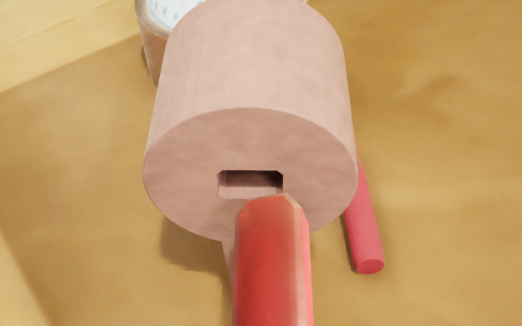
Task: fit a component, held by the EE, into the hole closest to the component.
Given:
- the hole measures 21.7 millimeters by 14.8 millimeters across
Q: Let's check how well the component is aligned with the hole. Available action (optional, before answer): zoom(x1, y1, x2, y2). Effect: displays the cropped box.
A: zoom(180, 56, 450, 326)
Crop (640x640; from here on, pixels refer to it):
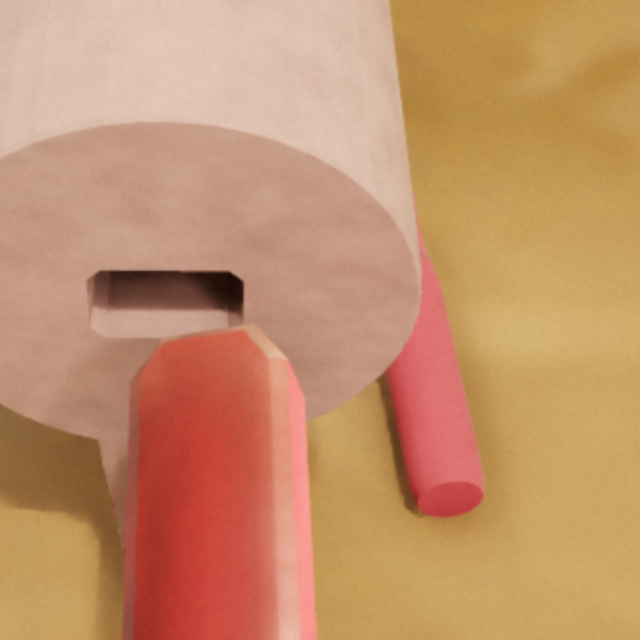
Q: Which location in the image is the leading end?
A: [218, 350]
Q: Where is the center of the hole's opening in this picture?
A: [165, 305]
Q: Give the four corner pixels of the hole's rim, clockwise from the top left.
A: [85, 270], [244, 271], [242, 338], [91, 337]
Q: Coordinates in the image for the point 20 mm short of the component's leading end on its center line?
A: [218, 487]
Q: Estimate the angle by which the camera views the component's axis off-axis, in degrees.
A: 57.6
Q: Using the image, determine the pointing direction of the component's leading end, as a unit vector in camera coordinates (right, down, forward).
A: [0.01, -0.81, 0.59]
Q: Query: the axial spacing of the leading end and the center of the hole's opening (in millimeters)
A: 12.0
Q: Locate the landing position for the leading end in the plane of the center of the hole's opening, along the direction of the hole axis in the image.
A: [218, 281]
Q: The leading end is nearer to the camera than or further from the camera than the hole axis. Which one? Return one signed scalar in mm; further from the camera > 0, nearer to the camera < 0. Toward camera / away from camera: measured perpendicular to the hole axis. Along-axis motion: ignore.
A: -5.4
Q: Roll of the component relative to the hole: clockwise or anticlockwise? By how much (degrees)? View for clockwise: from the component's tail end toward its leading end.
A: 15.3 degrees anticlockwise
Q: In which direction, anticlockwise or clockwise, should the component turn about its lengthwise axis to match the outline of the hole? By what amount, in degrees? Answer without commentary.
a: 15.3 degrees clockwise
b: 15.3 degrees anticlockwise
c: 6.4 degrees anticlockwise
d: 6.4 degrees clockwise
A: a
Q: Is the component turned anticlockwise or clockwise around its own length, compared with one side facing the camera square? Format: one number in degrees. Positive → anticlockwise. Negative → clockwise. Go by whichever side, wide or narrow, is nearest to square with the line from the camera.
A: +14.8
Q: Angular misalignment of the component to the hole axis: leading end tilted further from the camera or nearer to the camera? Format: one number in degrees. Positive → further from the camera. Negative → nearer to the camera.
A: -5.6
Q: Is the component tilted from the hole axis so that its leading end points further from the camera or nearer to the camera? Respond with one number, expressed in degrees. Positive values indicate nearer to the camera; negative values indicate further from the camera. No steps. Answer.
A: +5.6
